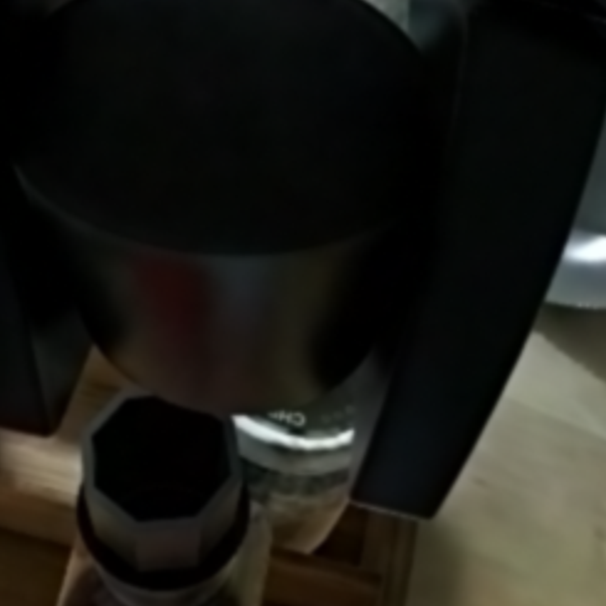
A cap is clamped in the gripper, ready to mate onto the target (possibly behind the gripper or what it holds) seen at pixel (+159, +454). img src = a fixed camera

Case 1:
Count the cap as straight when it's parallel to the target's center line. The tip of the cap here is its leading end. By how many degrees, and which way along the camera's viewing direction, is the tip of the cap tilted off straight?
5° away from the camera

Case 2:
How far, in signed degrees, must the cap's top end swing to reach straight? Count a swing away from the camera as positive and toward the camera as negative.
+5°

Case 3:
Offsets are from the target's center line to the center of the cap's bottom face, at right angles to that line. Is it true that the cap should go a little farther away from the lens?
Yes

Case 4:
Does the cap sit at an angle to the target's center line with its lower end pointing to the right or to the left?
right

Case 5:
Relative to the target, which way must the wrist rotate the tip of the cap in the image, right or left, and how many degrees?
Left, 2 degrees
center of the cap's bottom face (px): [230, 266]
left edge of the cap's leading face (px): [72, 271]
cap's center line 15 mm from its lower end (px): [225, 129]
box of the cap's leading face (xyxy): [73, 149, 387, 416]
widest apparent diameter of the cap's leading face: 316 px
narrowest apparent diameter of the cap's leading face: 265 px
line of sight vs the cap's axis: 36°
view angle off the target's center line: 26°

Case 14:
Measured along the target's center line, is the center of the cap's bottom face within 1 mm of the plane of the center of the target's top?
no
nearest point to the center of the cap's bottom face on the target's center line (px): [143, 254]
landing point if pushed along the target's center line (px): [215, 466]
